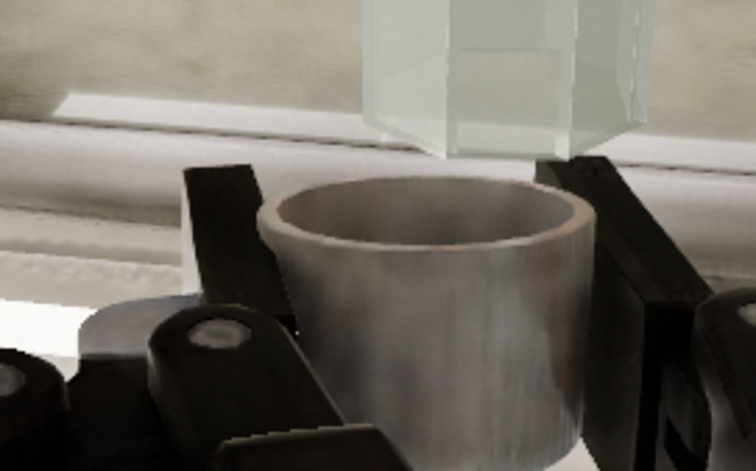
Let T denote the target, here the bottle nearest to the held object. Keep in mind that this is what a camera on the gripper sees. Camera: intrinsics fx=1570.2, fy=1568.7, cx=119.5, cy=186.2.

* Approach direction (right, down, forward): [-0.08, -0.88, -0.46]
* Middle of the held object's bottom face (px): [423, 205]

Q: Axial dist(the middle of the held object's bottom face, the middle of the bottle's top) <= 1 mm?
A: No

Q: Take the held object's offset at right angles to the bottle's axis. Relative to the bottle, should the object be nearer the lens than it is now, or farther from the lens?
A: Farther
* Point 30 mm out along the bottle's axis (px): [487, 364]

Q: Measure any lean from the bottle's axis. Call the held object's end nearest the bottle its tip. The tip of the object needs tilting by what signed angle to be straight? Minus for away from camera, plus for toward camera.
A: +15°

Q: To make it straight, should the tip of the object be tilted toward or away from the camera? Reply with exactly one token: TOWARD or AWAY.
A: TOWARD
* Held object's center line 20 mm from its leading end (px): [420, 400]

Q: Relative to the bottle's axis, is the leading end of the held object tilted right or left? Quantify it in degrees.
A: 0 deg

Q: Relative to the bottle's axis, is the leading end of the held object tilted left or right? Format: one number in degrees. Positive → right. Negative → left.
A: 0
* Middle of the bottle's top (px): [498, 98]
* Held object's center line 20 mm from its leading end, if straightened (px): [420, 376]
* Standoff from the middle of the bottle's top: 0.011 m
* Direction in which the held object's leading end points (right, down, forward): [-0.03, -0.97, -0.23]
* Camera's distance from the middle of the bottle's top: 15.1 cm
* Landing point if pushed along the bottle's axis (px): [424, 106]
